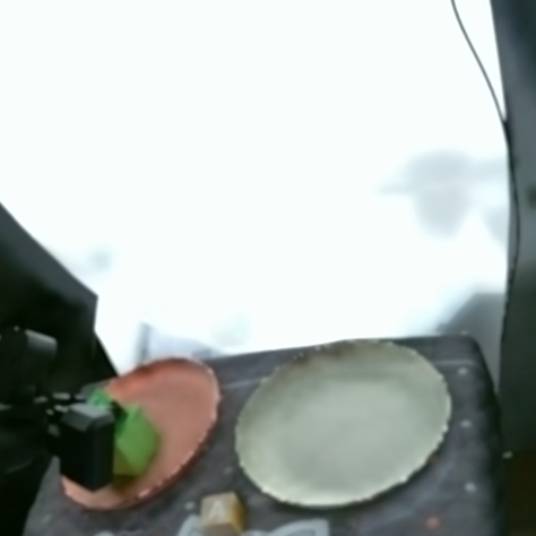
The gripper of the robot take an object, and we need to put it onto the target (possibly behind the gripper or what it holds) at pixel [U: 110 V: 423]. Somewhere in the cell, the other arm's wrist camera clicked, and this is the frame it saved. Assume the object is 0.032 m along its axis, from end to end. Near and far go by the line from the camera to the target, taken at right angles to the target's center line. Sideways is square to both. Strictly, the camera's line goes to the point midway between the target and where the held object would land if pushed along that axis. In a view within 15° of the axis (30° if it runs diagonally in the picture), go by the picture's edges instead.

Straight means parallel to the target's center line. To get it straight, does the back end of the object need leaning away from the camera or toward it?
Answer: Away from the camera
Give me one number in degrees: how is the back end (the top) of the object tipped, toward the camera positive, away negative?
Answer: +9°
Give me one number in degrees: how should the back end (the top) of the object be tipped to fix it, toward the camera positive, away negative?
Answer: -9°
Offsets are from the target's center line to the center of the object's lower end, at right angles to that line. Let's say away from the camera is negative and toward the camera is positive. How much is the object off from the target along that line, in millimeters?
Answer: +6 mm
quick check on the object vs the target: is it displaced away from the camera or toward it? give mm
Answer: toward the camera, 6 mm
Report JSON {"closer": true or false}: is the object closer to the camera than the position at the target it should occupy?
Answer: {"closer": true}
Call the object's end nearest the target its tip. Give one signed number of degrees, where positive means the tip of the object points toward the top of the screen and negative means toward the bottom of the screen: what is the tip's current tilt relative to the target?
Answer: 6
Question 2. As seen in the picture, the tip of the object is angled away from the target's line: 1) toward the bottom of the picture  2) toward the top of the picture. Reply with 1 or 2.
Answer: 2
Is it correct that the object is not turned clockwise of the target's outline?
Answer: No
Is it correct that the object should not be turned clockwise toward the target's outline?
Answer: Yes
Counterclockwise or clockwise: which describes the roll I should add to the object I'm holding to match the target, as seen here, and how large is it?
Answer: Counterclockwise, 23°.
